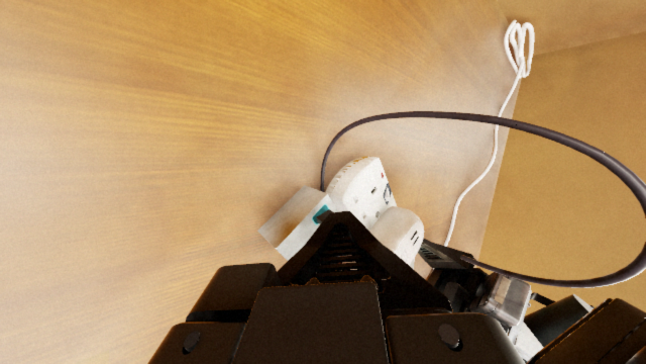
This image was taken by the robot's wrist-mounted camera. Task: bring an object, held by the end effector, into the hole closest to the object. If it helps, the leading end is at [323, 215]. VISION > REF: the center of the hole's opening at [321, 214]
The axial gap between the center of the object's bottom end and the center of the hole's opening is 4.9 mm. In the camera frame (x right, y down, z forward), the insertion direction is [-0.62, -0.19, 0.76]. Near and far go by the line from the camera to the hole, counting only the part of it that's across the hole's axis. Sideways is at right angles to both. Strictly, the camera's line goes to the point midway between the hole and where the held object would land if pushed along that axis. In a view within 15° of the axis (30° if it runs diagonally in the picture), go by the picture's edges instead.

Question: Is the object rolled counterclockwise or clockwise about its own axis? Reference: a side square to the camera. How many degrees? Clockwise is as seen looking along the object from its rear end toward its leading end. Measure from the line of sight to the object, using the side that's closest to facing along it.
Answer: Clockwise, 32 degrees
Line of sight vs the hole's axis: 44 degrees
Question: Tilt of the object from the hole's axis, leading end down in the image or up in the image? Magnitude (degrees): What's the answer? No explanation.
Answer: Up, 6 degrees
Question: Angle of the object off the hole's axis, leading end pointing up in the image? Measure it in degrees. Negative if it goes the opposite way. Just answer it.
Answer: 6
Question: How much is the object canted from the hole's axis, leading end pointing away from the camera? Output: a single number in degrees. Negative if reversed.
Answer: 0
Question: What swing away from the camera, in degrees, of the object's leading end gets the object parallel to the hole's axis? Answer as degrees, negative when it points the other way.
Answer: 0
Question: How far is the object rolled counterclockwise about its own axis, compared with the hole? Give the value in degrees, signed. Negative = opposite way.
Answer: -16
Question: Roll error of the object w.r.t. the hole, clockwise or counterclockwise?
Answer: Clockwise
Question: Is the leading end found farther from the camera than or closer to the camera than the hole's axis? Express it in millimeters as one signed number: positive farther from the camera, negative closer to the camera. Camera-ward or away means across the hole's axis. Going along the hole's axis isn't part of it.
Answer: -2.2
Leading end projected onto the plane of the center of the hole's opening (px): [319, 213]
